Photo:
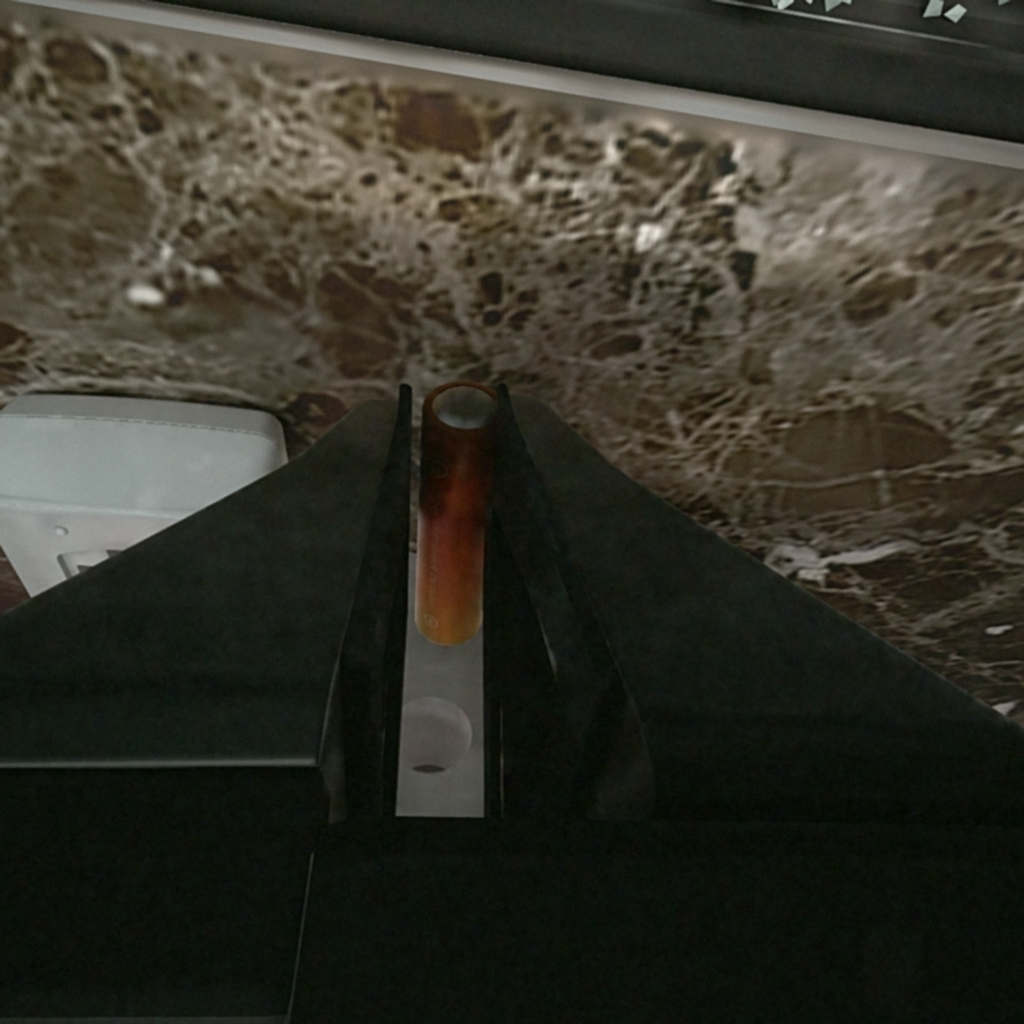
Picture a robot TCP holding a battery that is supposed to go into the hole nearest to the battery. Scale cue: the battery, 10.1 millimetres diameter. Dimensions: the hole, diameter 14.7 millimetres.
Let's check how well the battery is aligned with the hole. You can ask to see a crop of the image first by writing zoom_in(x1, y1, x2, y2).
zoom_in(250, 410, 630, 790)
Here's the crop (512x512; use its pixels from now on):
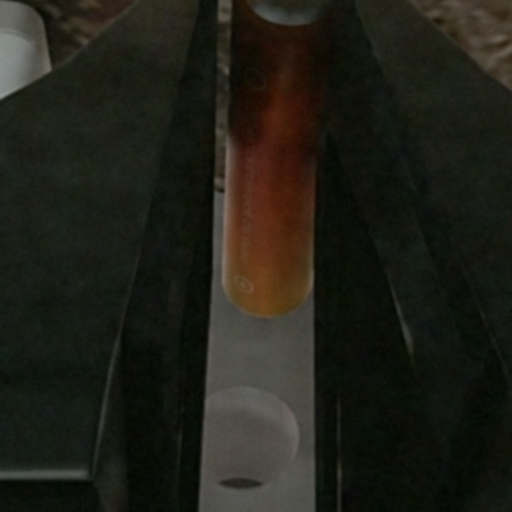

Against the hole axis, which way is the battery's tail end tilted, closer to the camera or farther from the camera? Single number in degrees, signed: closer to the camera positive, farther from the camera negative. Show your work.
Leading end at [266, 288]
30 mm back along its center line: [281, 103]
If it were straight, that would be at [278, 104]
The difference has a component of 0.8 px farther from the camera
At about 7.56 px/mm, that's 0.8 / 7.56 = 0.1 mm
Its tail end leans asin(0.1 / 30) = 0° that way
Answer: 0

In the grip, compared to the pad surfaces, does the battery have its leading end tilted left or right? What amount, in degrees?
0 degrees

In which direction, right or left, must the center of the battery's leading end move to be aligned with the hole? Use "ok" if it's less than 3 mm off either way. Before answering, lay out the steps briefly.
Leading end at [266, 288], hole at [242, 436]
Gap along the axis ≈ 30.0 mm
Pushed straight in, it lands at [258, 420]
Its miss has a component of 15.4 px right
Scale that way ≈ 7.66 px/mm
Offset = 15.4 / 7.66 = 2.0 mm
Answer: ok

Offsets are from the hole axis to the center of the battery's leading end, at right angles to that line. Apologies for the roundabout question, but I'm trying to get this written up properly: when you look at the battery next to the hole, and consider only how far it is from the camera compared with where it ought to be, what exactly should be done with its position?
Move it closer to the camera

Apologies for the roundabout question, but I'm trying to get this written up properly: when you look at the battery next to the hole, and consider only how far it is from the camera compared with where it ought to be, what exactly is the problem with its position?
It's too far from the camera

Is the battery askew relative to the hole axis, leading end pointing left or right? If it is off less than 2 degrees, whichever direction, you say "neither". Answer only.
neither
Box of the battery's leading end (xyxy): [223, 253, 310, 324]
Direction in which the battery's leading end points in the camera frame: [-0.10, 0.68, 0.73]
